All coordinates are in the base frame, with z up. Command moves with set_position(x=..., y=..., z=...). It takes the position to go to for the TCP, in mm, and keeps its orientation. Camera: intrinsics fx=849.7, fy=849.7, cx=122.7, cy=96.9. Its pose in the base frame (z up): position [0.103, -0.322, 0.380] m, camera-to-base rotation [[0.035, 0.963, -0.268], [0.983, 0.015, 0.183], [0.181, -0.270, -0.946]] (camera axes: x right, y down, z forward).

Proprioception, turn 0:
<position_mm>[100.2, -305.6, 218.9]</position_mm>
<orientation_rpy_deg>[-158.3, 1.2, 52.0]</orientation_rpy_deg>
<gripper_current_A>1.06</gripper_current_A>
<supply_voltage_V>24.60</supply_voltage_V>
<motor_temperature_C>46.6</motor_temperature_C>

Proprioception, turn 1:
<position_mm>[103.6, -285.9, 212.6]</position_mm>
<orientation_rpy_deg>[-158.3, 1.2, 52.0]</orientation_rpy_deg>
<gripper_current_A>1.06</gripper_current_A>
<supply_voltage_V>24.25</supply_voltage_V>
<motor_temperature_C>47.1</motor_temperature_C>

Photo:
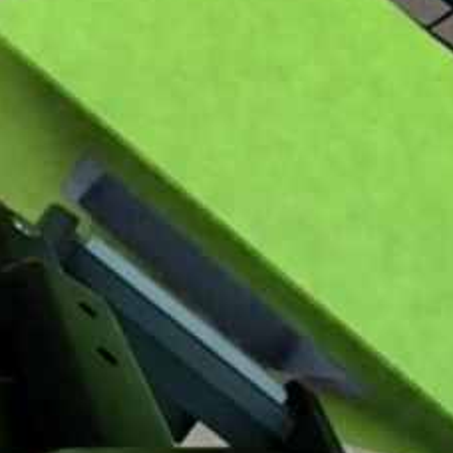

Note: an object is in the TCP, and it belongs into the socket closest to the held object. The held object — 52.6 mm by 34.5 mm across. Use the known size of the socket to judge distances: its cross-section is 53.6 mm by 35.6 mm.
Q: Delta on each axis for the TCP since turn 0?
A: [3.4, 19.7, -6.3]
